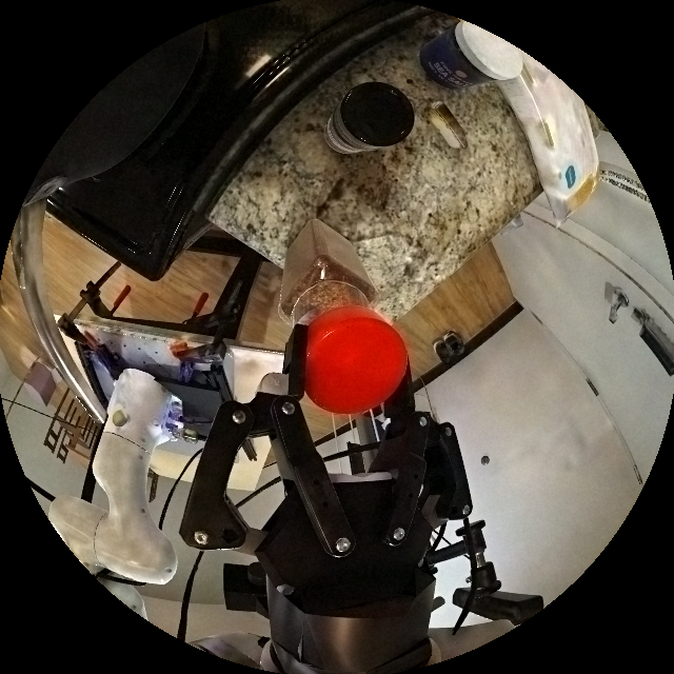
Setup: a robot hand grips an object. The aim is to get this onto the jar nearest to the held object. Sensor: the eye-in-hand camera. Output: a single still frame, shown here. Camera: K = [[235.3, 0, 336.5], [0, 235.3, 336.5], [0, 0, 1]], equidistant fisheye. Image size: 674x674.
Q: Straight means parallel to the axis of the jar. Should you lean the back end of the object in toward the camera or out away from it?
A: away
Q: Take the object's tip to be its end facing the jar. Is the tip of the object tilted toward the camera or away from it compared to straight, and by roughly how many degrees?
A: Away from the camera, 18°
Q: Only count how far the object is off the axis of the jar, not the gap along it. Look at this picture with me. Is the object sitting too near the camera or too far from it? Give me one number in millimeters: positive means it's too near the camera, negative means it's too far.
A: -3.0 mm
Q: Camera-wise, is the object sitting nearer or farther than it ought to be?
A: farther
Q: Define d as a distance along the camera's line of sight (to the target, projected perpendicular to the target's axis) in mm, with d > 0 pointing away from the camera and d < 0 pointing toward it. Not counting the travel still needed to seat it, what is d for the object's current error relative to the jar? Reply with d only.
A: 3.0
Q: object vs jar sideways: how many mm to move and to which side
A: 4.6 mm, left
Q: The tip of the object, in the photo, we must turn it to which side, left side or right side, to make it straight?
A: right
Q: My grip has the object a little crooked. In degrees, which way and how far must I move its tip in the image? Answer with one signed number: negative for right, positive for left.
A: -9°
